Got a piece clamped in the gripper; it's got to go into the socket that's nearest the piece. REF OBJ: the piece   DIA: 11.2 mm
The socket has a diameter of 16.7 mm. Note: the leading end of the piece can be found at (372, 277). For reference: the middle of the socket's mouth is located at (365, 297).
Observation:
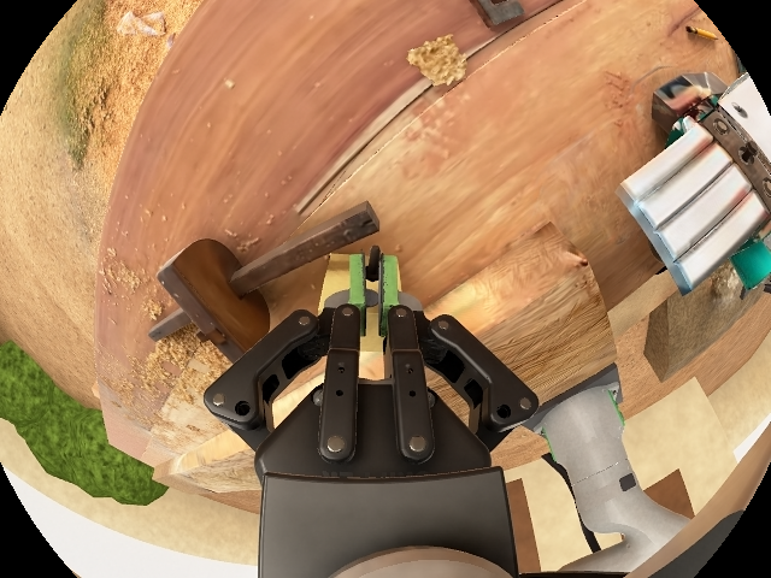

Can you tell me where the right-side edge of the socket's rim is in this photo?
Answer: (379, 299)

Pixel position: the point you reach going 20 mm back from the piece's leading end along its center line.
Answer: (375, 250)

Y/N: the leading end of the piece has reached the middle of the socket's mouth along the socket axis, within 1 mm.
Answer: No

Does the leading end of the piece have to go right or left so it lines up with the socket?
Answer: Left

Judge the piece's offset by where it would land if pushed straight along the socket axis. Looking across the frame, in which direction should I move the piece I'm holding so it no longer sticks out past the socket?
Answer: To the left.

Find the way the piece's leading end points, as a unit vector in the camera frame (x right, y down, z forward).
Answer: [-0.11, 0.66, 0.75]

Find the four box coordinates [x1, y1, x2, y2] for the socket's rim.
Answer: [352, 289, 378, 306]

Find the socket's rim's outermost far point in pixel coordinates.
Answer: (366, 289)

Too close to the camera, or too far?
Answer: Too close.

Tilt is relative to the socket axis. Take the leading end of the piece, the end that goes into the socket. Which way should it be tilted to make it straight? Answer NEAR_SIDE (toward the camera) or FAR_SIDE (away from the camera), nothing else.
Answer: NEAR_SIDE

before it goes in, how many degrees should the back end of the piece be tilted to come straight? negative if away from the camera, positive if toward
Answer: -10°

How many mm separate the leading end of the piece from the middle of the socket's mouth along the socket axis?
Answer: 19.7 mm

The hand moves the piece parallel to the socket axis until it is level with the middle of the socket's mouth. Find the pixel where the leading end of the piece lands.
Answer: (369, 302)
